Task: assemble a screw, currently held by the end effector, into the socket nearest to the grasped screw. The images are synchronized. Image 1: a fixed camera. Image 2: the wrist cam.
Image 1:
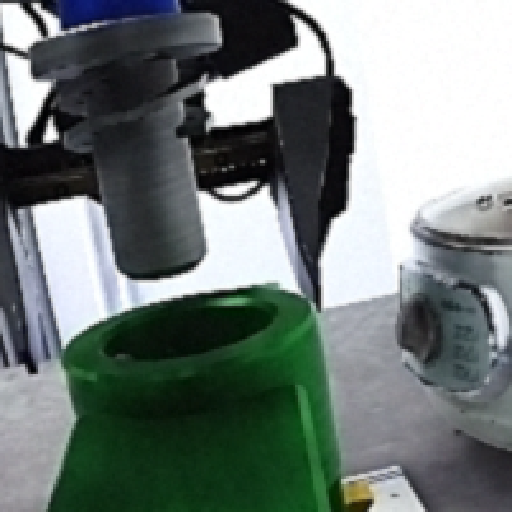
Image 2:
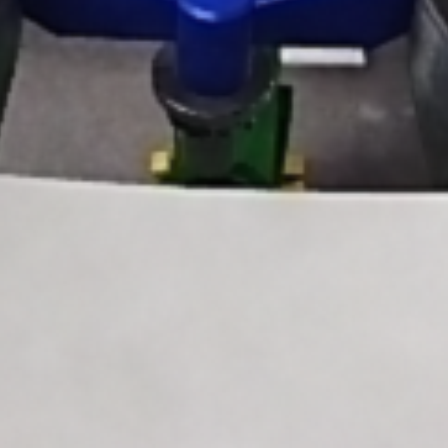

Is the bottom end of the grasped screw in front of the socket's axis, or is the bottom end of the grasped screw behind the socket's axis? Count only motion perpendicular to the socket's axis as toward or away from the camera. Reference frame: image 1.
Behind
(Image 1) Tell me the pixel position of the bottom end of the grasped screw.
(164, 270)
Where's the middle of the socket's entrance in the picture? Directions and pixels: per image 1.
(186, 326)
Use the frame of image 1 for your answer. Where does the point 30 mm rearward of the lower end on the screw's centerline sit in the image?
(122, 35)
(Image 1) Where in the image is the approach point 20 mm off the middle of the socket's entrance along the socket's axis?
(153, 153)
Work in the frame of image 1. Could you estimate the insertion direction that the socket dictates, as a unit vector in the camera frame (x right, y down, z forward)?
[0.16, 0.98, 0.11]
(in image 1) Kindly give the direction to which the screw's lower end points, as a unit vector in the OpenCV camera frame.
[0.15, 0.98, 0.13]
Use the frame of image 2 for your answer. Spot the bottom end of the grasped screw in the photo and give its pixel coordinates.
(208, 159)
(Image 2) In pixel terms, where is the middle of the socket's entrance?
(216, 210)
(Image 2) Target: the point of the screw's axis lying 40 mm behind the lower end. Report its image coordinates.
(214, 35)
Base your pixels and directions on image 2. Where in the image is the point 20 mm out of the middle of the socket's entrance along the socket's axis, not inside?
(219, 155)
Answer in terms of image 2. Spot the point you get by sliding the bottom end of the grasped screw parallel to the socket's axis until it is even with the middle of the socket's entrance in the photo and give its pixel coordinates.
(208, 171)
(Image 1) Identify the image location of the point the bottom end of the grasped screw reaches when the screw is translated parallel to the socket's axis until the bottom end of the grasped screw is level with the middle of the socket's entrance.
(171, 306)
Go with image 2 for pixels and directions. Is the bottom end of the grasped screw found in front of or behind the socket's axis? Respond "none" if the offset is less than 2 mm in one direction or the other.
Behind
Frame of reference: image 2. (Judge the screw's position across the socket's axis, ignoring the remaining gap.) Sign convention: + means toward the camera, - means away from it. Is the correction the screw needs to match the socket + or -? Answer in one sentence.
The correction is +.
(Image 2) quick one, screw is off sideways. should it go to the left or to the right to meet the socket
to the right
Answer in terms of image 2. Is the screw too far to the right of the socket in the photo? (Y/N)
N
